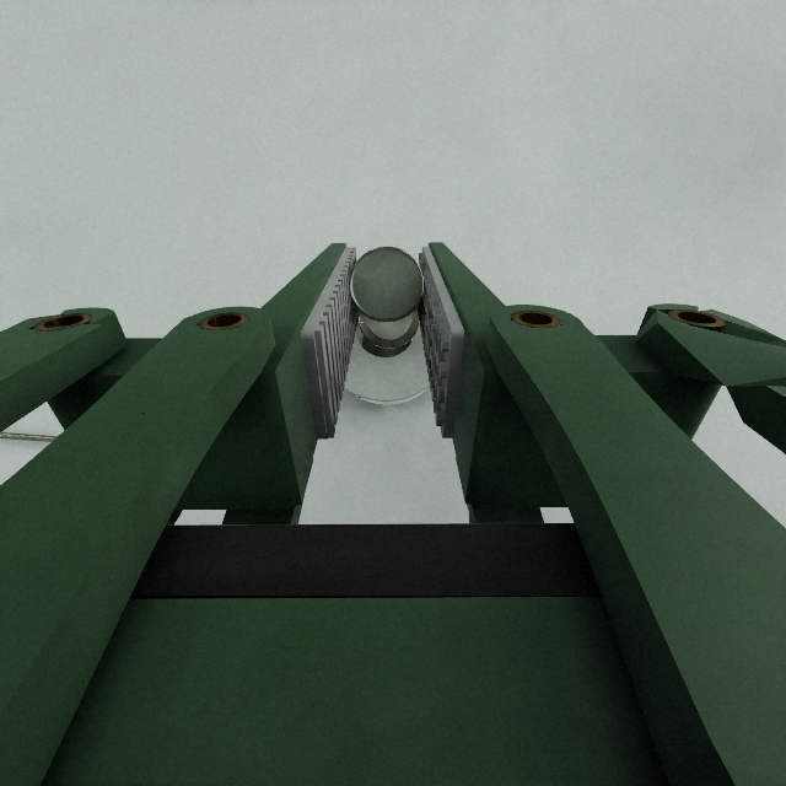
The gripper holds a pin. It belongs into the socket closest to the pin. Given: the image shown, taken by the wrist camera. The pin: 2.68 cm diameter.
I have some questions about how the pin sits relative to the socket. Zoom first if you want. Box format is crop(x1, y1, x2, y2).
crop(260, 180, 490, 410)
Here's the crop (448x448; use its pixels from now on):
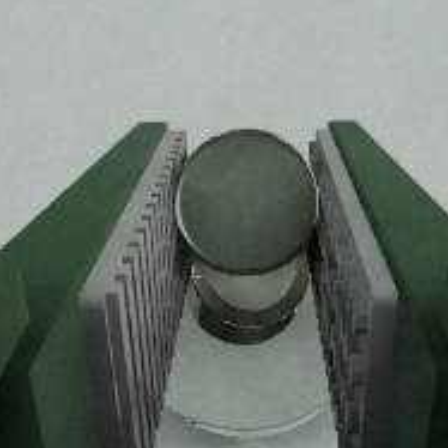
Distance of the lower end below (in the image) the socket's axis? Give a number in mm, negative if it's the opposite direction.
0.0
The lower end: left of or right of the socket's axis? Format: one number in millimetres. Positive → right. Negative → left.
2.2
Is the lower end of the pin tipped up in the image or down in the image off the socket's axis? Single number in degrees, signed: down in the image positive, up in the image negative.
-7.7
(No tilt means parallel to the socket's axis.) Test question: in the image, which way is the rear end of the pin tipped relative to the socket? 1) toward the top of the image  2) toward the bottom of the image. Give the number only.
2
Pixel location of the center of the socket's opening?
(243, 287)
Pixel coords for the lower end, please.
(251, 267)
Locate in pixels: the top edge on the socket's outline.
(243, 229)
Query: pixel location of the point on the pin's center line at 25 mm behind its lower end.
(249, 249)
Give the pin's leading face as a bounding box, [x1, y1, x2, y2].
[191, 206, 311, 327]
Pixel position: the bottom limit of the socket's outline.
(243, 345)
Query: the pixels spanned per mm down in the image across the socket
4.0
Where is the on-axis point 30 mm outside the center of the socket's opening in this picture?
(239, 252)
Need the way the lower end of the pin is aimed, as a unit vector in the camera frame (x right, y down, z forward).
[0.00, -0.07, 1.00]
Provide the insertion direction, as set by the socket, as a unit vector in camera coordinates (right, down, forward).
[0.01, 0.06, 1.00]
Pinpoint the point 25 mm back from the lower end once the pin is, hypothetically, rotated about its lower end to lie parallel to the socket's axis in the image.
(249, 232)
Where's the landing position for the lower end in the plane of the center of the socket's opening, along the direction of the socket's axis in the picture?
(252, 287)
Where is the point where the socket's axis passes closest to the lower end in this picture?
(241, 267)
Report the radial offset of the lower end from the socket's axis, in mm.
2.2
